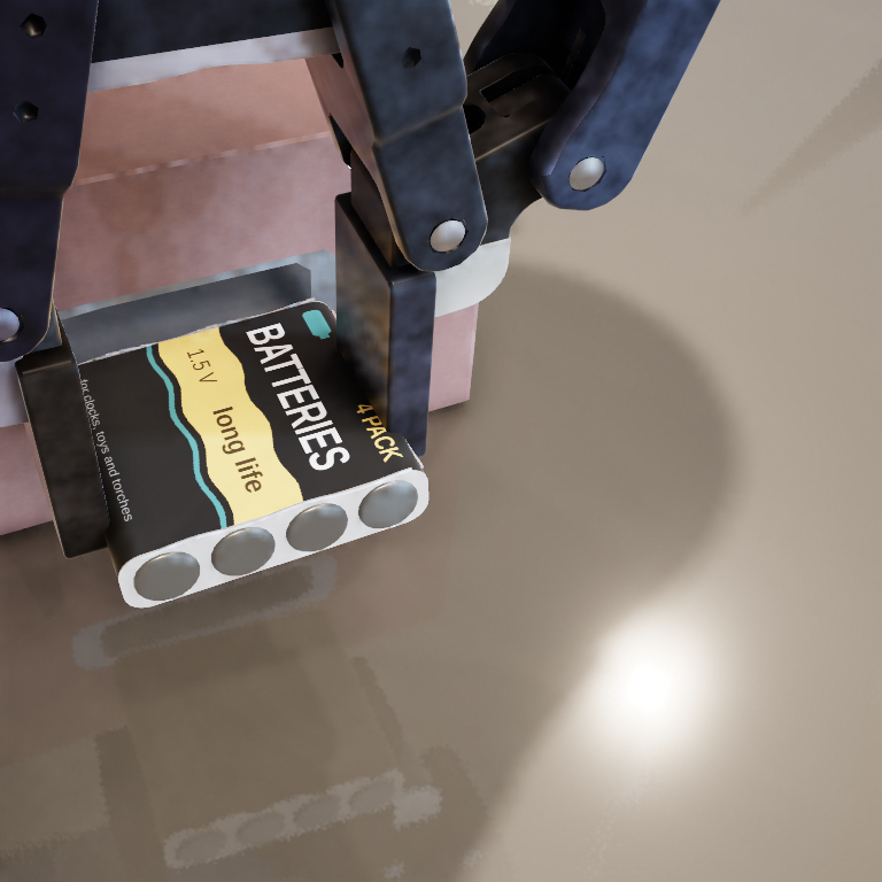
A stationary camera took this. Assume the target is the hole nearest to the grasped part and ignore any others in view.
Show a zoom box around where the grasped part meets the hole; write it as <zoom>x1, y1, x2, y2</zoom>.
<zoom>0, 180, 460, 640</zoom>
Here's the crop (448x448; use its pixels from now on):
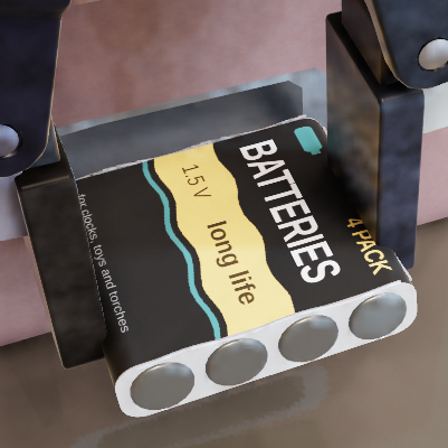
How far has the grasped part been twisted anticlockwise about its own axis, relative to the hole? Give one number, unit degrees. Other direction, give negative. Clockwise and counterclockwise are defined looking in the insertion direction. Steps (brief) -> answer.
Across its leading end, its midline runs from [57, 206] to [320, 133]
Matched to the hole, that would run from [55, 199] to [321, 141]
So it's rolled about 4° anticlockwise
Answer: 4
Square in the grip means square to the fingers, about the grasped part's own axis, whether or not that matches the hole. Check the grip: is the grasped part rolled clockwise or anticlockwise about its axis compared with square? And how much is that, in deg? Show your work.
Across its leading end, its midline runs from [57, 206] to [320, 133]
Square in the fingers, that would run from [56, 202] to [321, 137]
So it's rolled about 2° anticlockwise
Answer: Anticlockwise, 2°
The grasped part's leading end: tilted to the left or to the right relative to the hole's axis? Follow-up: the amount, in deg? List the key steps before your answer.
Leading end at [193, 169]
30 mm back along its center line: [247, 291]
If it were straight, that would be at [256, 287]
The difference has a component of 10.1 px to the left
At about 6.73 px/mm, that's 10.1 / 6.73 = 1.5 mm
Its back end leans asin(1.5 / 30) = 3° that way, so its leading end points to the right
Answer: Right, 3°
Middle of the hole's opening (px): [178, 135]
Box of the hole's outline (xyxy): [37, 77, 303, 195]
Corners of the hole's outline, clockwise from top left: [37, 138], [302, 77], [303, 131], [49, 195]
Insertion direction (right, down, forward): [-0.44, -0.64, 0.63]
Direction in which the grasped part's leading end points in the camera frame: [-0.40, -0.65, 0.65]
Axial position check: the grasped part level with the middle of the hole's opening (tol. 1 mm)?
No
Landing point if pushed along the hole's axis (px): [175, 136]
